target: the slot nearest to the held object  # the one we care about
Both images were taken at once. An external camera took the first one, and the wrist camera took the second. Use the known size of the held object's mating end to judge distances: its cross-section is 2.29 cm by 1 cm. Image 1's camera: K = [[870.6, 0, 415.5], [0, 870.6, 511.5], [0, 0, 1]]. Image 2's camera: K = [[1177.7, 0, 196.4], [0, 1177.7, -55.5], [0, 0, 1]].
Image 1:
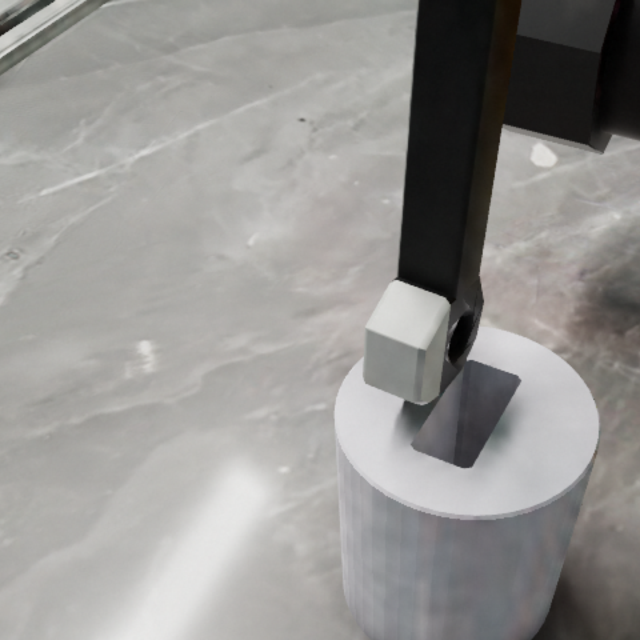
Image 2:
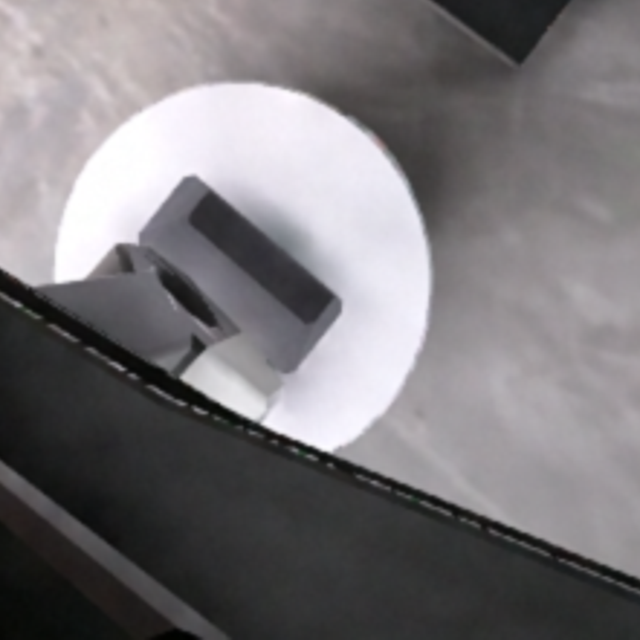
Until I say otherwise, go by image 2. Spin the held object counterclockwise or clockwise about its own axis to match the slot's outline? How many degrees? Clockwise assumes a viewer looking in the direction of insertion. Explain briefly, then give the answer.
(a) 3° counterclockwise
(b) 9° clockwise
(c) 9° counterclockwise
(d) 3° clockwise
Across its leading end, its midline runs from (146, 294) to (236, 387)
Matched to the slot, that would run from (144, 296) to (238, 385)
So it's rolled about 3° clockwise
So: a
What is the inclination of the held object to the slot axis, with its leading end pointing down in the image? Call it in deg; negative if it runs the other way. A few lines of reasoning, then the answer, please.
Leading end at (190, 340)
10 mm back along its center line: (167, 349)
If it were straight, that would be at (174, 356)
The difference has a component of 6.8 px up in the image
At about 10.08 px/mm, that's 6.8 / 10.08 = 0.7 mm
Its rear end leans asin(0.7 / 10) = 4° that way, so its leading end points down in the image
So: 4
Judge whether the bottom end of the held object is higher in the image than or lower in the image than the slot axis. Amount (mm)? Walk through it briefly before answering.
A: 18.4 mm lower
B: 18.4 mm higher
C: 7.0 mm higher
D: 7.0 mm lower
Leading end at (190, 340), slot at (238, 272)
Gap along the axis ≈ 4.2 mm
Pushed straight in, it lands at (196, 334)
Its miss has a component of 62.7 px down in the image
Scale that way ≈ 8.98 px/mm
Offset = 62.7 / 8.98 = 7.0 mm
So: D
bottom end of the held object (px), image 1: (421, 378)
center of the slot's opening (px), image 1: (468, 411)
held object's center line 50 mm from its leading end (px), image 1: (456, 53)
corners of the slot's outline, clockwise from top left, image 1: (466, 357), (523, 377), (469, 471), (408, 447)
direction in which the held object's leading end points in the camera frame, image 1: [-0.08, 0.68, 0.73]
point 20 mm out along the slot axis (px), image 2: (213, 294)
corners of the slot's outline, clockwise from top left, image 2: (189, 169), (347, 304), (289, 379), (132, 240)
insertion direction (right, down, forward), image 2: [0.16, 0.16, 0.97]
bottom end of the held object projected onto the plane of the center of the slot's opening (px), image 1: (420, 397)
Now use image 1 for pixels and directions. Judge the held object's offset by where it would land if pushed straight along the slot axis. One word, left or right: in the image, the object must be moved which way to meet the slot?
right
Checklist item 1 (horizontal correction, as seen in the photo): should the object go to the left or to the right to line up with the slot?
Right
